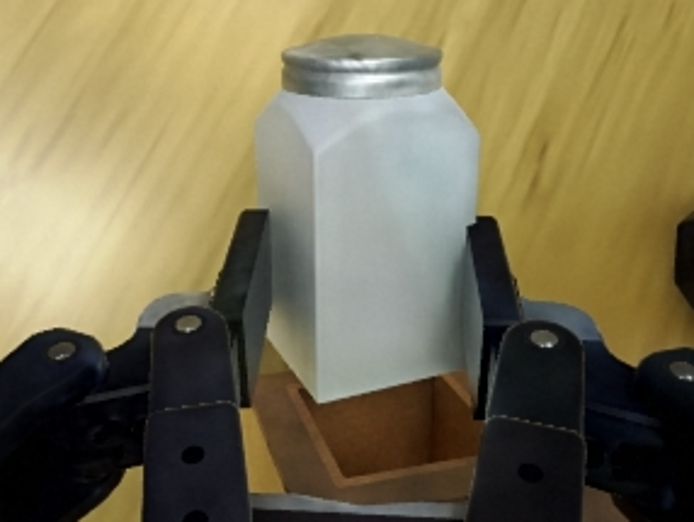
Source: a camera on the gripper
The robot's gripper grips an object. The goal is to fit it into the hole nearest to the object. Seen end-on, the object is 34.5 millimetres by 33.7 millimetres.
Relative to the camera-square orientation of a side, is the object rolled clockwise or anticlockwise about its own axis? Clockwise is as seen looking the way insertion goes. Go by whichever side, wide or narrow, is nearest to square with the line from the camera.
Anticlockwise
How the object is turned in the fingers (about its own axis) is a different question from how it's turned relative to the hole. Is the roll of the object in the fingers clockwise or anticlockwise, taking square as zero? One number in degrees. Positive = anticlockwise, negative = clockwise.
27
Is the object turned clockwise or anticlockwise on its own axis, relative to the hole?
Anticlockwise
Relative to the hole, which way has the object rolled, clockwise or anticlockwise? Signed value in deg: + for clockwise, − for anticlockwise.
-6
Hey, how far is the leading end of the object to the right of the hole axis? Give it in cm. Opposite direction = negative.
-0.8
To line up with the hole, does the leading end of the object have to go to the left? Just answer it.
No
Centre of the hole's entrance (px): [395, 417]
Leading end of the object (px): [359, 349]
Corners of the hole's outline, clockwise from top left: [296, 388], [435, 369], [509, 450], [344, 478]
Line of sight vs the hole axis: 58 deg
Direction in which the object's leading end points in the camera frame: [0.02, 0.96, 0.29]
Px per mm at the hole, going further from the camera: 2.4
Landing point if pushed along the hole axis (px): [358, 415]
